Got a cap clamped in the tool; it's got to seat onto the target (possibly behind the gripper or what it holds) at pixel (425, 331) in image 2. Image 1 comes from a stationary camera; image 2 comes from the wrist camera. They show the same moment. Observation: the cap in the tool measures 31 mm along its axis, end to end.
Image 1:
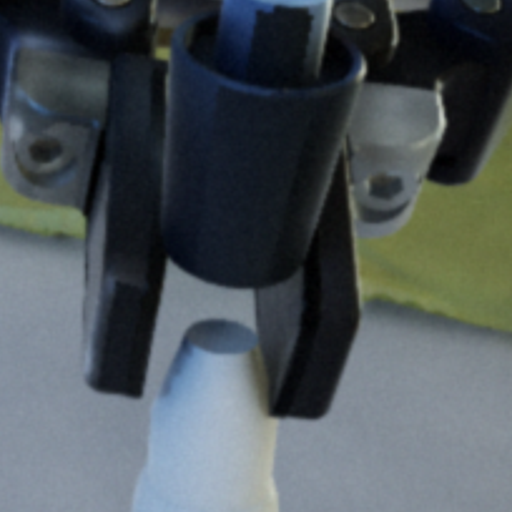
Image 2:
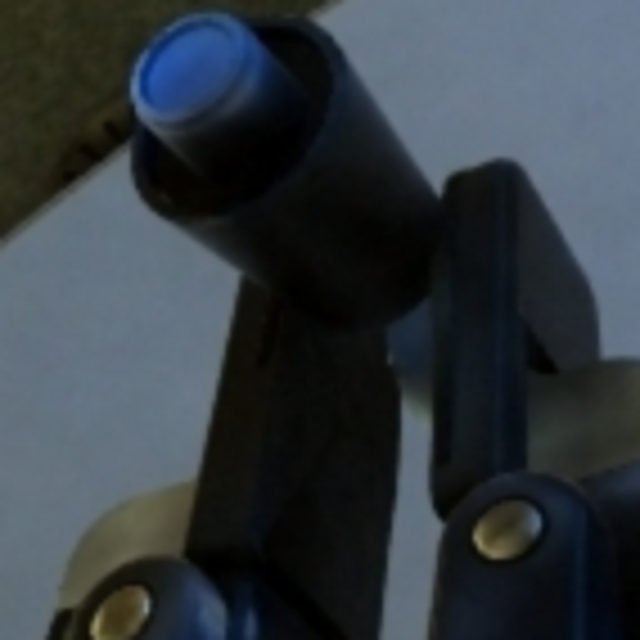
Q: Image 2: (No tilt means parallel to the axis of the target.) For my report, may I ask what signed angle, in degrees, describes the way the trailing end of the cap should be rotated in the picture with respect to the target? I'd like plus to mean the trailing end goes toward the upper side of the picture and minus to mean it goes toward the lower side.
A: -8°

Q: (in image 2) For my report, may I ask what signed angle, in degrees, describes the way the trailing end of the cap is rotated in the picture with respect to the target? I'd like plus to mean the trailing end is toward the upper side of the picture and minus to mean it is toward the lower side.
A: +8°

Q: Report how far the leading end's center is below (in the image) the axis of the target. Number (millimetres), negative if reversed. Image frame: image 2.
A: -3.0

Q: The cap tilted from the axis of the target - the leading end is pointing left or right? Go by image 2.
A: Right

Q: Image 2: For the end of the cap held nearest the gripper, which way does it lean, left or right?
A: left
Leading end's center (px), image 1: x=231, y=247
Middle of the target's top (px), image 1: x=221, y=336
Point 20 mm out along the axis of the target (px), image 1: x=237, y=171
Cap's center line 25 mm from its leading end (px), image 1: x=270, y=36
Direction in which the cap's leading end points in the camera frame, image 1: [-0.08, 0.85, 0.51]
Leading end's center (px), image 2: x=373, y=255
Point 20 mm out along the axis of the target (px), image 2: x=339, y=258
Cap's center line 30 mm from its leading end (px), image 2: x=190, y=69
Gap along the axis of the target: 12.5 mm
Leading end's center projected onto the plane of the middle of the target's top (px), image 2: x=423, y=301
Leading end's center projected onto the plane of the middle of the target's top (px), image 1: x=221, y=349
